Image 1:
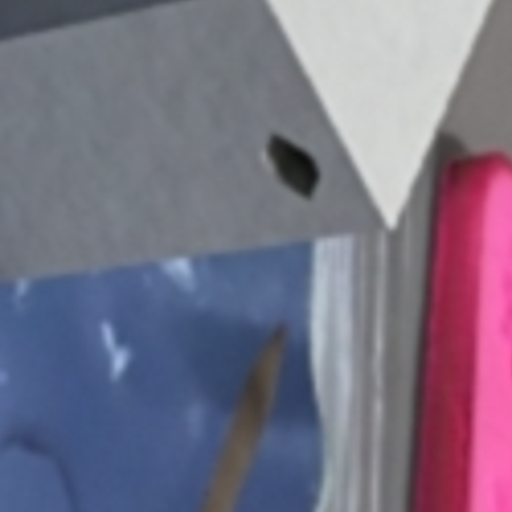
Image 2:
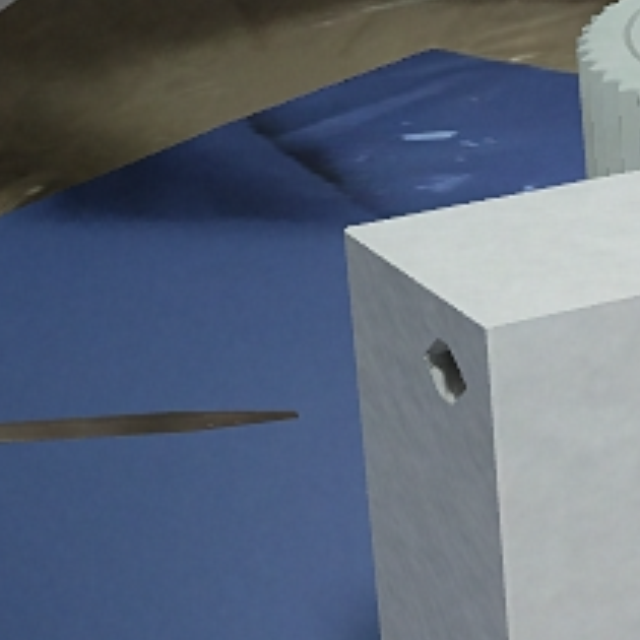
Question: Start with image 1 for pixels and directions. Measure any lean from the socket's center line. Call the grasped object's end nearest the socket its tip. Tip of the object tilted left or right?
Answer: Left

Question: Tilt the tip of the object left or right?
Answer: Right

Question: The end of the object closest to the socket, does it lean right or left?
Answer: It leans left.

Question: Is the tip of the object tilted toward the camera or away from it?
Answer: away

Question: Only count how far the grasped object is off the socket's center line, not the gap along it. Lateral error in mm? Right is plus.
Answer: 6.3 mm

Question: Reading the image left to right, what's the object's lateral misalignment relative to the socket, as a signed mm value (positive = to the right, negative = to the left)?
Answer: +6.3 mm

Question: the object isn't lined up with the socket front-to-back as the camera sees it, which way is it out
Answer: back, away from the camera

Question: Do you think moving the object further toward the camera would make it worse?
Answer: No

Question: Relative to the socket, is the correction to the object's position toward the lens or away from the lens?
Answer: Toward the lens
